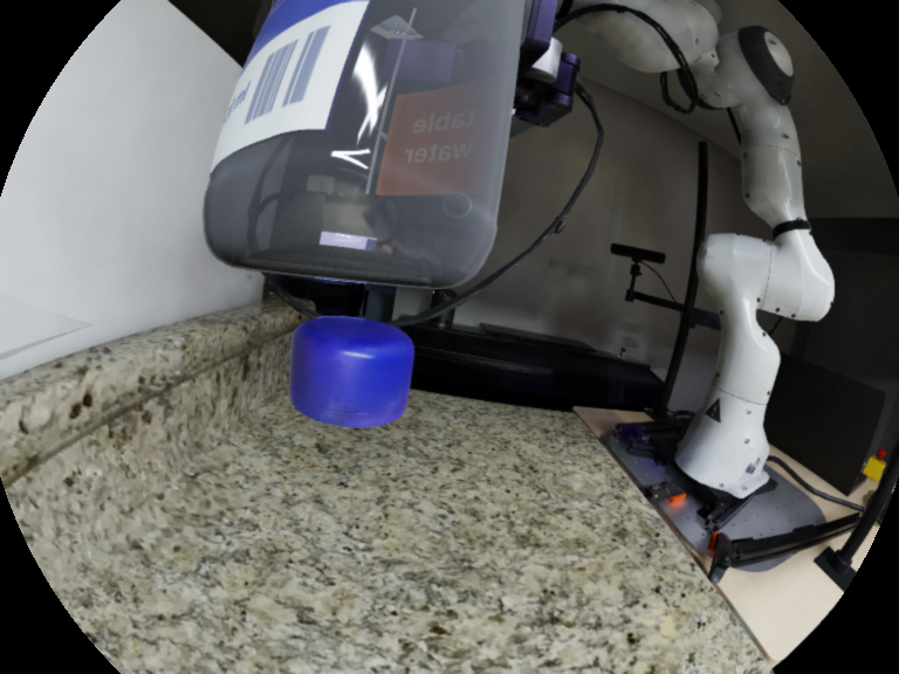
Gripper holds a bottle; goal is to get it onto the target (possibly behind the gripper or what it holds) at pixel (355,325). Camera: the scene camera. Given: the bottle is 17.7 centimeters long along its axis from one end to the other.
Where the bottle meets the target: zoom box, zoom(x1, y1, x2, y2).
zoom(90, 0, 580, 490)
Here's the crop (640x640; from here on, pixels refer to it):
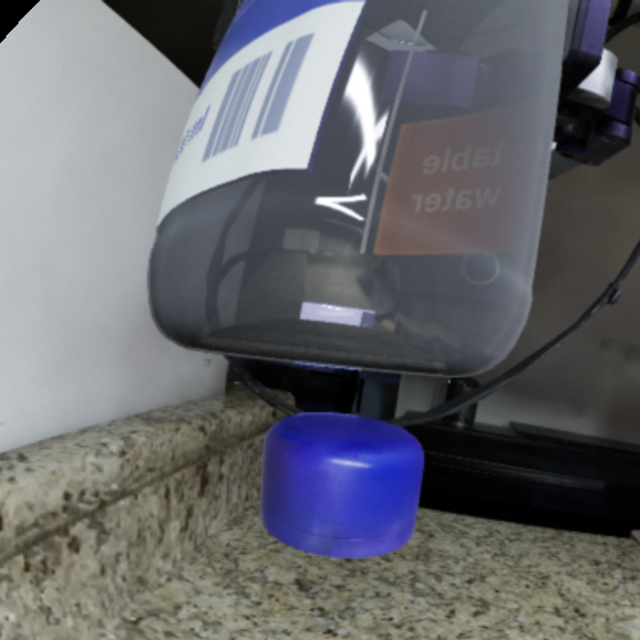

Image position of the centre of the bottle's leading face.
(324, 358)

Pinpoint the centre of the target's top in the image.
(347, 424)

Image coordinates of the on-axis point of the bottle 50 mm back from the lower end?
(374, 107)

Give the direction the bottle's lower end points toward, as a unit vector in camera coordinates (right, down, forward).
[-0.15, 0.97, 0.19]

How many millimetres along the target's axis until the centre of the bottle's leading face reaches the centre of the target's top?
11.7 mm

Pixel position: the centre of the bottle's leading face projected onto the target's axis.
(355, 362)

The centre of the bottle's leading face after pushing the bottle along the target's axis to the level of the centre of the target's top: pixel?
(316, 422)

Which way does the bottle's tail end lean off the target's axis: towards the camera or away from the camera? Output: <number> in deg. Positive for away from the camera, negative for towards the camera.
1

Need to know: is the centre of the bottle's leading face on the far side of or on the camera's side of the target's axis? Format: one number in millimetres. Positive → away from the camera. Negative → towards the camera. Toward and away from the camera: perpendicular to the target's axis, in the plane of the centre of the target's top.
-1.6

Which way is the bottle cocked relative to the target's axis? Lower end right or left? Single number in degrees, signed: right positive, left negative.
1

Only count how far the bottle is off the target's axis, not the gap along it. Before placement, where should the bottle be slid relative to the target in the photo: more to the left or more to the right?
It should be slid more to the right.

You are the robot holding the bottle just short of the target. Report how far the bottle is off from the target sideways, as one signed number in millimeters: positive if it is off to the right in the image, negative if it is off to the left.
-5.8 mm

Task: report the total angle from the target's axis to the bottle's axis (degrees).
2°
